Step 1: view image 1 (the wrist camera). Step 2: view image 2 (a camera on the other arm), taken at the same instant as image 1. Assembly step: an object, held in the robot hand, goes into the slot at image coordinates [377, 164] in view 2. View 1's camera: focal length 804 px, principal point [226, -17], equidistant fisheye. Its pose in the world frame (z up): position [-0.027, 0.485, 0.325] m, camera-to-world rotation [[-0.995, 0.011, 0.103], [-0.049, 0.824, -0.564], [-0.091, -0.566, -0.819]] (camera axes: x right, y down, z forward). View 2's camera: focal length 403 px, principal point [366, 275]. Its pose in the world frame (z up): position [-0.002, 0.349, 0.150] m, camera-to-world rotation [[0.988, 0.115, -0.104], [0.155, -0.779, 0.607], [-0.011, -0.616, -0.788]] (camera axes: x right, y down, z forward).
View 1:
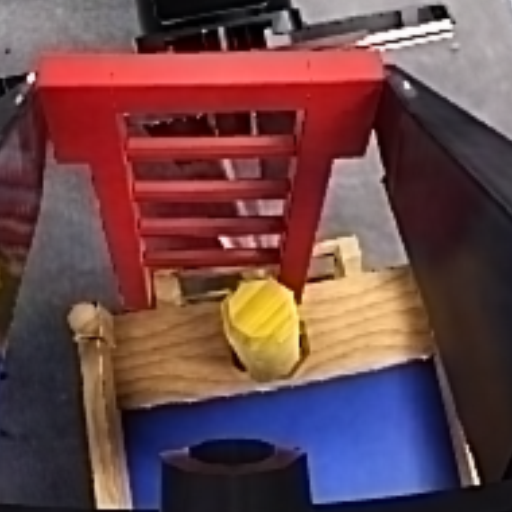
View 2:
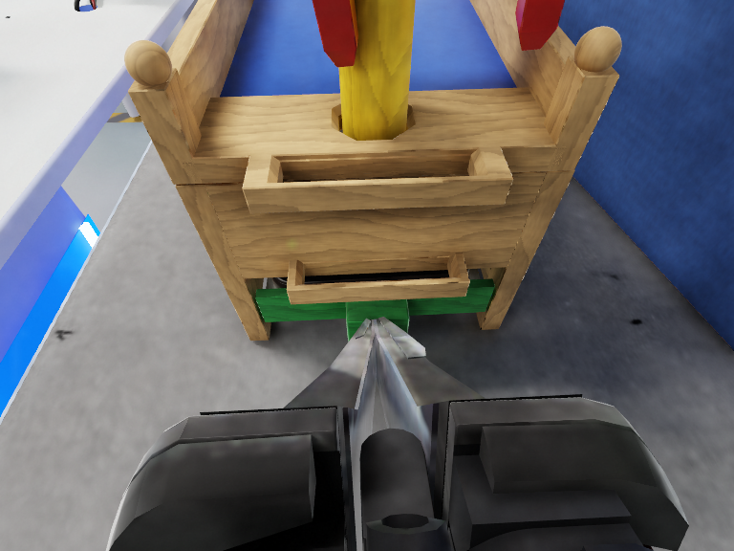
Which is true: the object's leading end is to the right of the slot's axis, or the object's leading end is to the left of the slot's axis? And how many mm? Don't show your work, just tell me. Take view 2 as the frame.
right, 11 mm
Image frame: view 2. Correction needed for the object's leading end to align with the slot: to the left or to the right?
left
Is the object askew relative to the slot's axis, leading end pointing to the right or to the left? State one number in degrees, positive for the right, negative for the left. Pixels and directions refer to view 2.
6
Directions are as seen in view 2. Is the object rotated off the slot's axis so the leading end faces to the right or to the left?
right
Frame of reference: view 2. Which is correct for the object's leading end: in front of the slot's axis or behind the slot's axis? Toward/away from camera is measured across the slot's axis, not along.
behind
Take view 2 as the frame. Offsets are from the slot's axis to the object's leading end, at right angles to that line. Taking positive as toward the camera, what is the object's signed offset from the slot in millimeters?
-12 mm
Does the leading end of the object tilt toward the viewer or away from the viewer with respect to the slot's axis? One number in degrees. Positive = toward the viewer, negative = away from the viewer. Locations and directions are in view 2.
-10
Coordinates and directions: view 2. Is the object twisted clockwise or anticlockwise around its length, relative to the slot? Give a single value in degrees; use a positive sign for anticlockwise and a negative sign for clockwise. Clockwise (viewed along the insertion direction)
-6
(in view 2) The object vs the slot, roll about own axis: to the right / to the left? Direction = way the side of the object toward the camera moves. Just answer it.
left
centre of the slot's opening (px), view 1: [257, 276]
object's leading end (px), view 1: [212, 303]
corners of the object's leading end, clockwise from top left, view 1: [130, 296], [292, 292], [294, 308], [130, 312]
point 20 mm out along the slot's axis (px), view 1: [253, 259]
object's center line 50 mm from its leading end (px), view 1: [211, 216]
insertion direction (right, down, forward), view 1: [0.09, 0.57, 0.82]
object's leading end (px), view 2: [435, 53]
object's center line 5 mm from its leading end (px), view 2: [435, 30]
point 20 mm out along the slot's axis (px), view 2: [377, 80]
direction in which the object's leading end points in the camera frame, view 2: [0.13, 0.47, 0.87]
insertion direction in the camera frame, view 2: [0.01, 0.62, 0.79]
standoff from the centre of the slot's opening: 20 mm
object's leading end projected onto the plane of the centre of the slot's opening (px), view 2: [425, 137]
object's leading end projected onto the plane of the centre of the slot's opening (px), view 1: [219, 317]
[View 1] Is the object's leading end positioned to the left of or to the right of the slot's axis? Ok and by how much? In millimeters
left, 11 mm
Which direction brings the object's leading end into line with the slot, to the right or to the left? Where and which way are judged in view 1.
right
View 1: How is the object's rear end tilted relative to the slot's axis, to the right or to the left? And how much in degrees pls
right, 6°
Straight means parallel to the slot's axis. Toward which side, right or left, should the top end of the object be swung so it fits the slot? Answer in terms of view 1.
left
